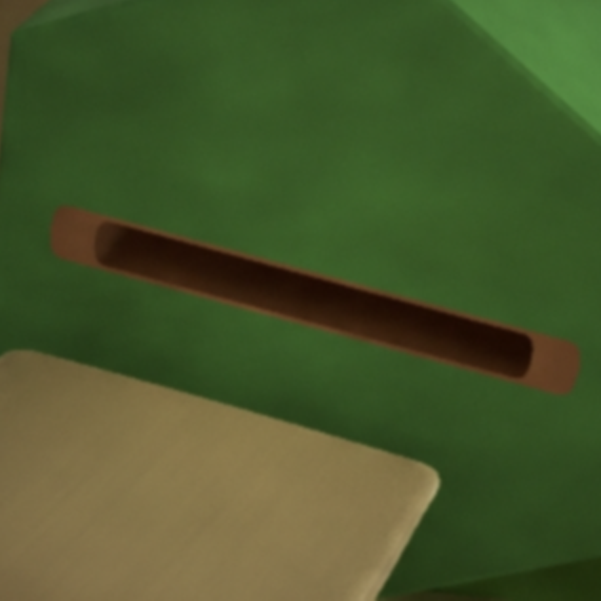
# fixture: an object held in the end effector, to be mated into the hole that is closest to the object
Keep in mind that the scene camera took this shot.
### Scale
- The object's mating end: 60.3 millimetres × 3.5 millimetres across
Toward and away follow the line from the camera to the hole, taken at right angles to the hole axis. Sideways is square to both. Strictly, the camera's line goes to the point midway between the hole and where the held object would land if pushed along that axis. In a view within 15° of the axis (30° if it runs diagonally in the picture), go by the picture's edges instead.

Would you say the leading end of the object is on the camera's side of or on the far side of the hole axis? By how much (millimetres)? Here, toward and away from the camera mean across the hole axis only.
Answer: far side, 3.2 mm

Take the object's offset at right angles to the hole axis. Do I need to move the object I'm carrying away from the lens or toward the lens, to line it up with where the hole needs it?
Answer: I need to move it toward the lens.

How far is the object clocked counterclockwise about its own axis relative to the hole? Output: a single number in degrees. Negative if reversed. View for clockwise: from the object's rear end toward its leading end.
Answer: 0

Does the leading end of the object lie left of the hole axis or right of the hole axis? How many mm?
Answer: left, 0.5 mm

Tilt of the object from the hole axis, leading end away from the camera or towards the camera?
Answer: away

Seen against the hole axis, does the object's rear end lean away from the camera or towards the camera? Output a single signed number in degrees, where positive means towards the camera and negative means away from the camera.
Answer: 7

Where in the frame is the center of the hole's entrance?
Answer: (310,299)

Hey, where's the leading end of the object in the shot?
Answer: (226,411)

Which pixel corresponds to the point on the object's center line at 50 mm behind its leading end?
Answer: (96,555)

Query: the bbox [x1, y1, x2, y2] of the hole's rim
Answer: [92, 218, 536, 381]

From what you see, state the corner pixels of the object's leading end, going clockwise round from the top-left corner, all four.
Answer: (31,345), (429,459), (424,480), (28,366)

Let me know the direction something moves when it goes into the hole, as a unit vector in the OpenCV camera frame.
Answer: [0.27, -0.42, 0.87]

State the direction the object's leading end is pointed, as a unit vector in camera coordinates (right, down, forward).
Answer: [0.25, -0.29, 0.92]

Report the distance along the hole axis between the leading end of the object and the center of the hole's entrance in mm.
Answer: 30.4 mm

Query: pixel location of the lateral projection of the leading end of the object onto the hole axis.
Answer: (241,396)

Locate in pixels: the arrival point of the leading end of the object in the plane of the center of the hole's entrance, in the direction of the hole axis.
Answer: (295,313)

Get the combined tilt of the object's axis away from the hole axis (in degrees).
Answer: 8°
